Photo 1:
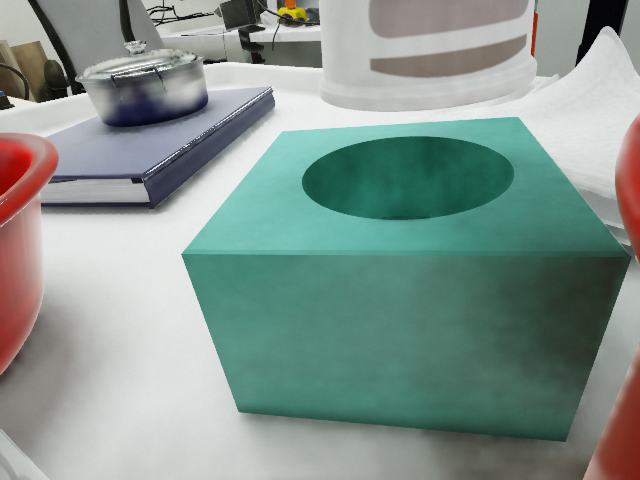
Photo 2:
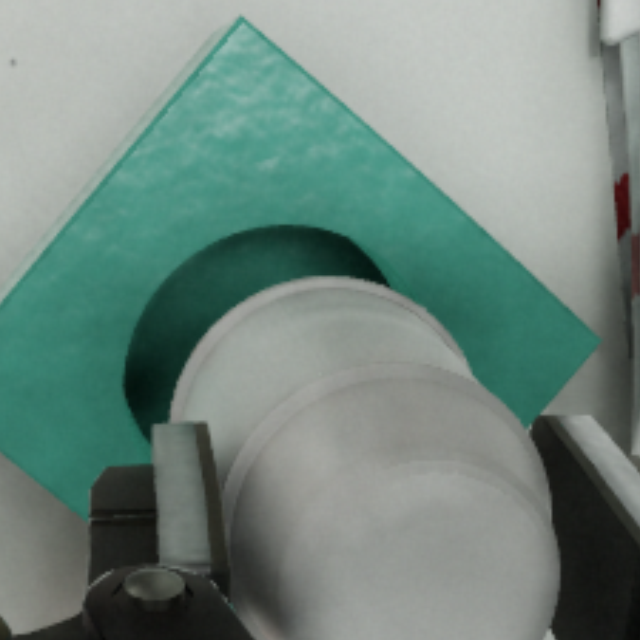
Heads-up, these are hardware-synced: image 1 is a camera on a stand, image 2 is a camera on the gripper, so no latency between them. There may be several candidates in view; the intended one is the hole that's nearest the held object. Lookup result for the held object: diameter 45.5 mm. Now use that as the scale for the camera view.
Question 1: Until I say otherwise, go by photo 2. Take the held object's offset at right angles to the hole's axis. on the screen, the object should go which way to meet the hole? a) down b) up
b
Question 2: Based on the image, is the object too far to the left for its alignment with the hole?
No
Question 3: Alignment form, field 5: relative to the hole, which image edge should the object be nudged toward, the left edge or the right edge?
Left edge
